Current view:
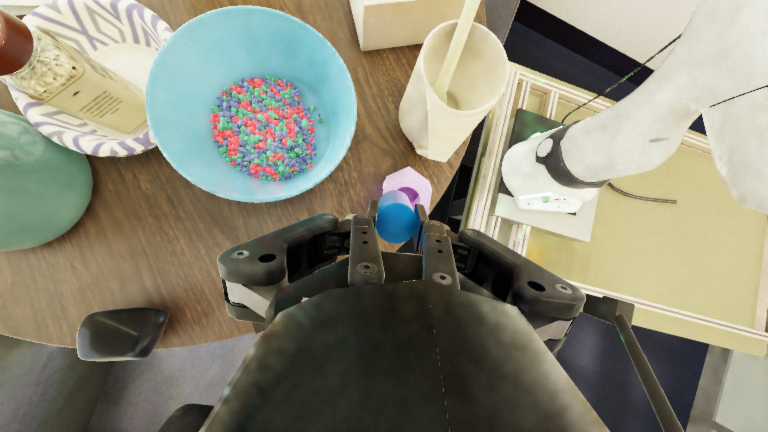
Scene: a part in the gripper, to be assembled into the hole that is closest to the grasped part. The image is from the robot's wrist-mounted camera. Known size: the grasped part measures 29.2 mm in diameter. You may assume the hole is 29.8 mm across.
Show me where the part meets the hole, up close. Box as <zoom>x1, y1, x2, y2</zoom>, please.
<zoom>330, 150, 450, 270</zoom>
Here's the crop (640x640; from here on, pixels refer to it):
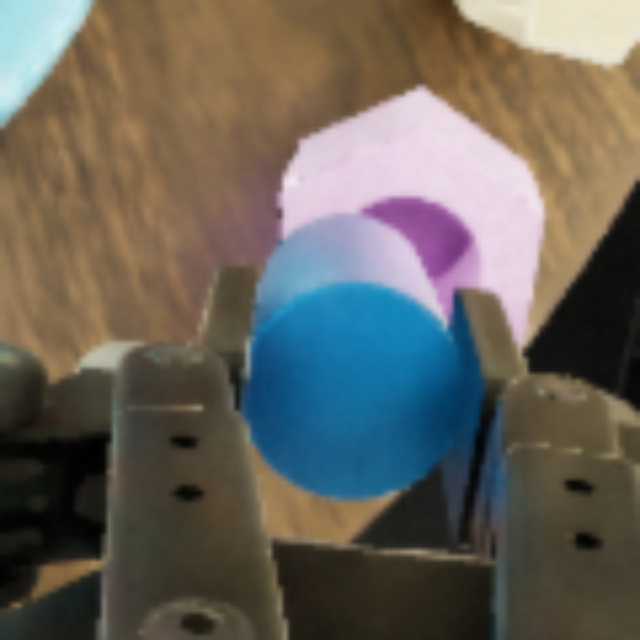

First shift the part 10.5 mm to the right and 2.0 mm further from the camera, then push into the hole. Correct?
Not yet. Swing the part's tail end 3.7 degrees to the left and 7.5 degrees further from the camera, pivoting on its leading end. Then make that move, and slide it straight in.

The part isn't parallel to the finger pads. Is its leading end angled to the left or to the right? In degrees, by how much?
left, 0.2 degrees

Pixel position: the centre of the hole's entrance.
(403, 272)

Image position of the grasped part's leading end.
(343, 295)

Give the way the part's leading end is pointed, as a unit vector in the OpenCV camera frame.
[0.03, -0.26, 0.97]

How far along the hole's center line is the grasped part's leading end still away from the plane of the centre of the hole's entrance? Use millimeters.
Unclear at this size: about 14 to 38 mm. A closer look would settle it.

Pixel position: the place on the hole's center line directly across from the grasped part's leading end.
(402, 312)

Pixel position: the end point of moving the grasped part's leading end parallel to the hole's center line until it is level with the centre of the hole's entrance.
(350, 257)

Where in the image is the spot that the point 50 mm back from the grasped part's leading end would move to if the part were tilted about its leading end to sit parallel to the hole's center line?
(323, 416)
